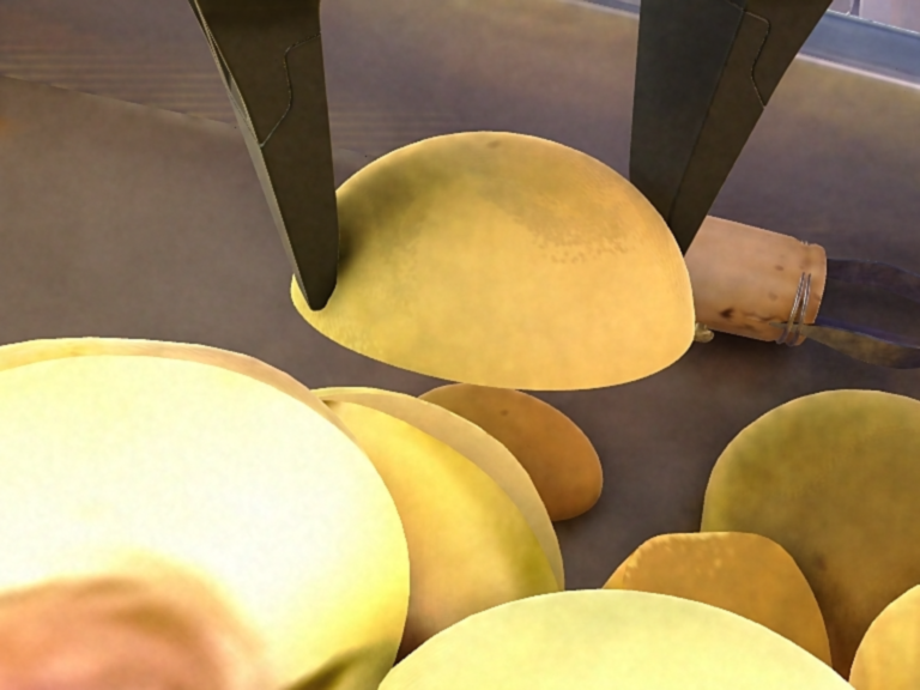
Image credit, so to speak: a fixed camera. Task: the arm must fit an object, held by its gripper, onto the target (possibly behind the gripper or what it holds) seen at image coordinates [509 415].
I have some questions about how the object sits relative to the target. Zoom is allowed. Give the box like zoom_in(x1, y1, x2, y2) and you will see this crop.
zoom_in(280, 70, 820, 610)
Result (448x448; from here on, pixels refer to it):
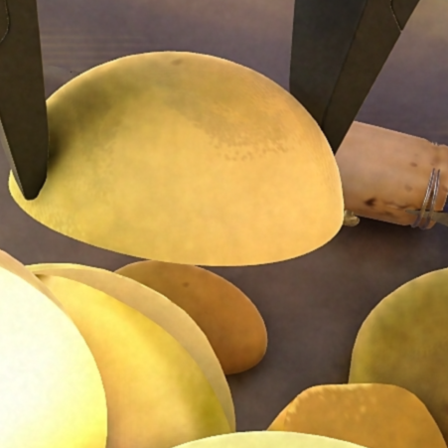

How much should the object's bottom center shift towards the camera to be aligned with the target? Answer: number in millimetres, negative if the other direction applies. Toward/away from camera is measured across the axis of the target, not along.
-4.5

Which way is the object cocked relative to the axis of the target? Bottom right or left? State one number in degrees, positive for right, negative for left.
8

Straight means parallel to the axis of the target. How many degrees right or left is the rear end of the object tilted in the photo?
8° left.

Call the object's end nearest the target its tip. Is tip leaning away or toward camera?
toward

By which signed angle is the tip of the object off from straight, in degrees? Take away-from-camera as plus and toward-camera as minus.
-16°

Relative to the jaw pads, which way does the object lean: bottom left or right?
Left

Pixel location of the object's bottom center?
(175, 195)

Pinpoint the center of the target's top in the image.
(189, 287)

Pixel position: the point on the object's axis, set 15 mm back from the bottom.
(181, 130)

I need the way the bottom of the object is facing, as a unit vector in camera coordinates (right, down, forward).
[-0.07, 0.88, 0.47]

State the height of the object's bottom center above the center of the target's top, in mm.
30.6

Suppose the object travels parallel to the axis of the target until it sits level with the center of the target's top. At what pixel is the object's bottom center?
(151, 292)
